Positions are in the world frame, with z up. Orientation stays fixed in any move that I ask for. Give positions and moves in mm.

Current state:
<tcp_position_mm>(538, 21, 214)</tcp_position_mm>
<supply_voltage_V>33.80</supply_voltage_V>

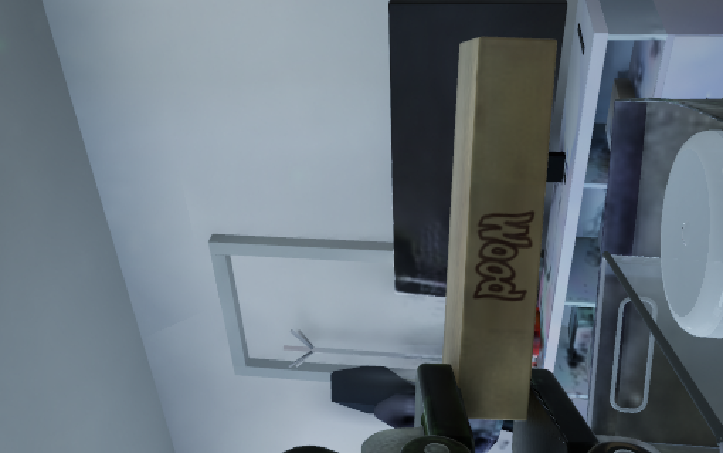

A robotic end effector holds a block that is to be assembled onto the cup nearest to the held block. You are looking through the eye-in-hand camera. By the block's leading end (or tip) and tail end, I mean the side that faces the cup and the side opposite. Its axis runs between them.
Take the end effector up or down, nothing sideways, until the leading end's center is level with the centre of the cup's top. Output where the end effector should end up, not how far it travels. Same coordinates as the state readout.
(538, 21, 180)
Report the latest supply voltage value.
33.80 V
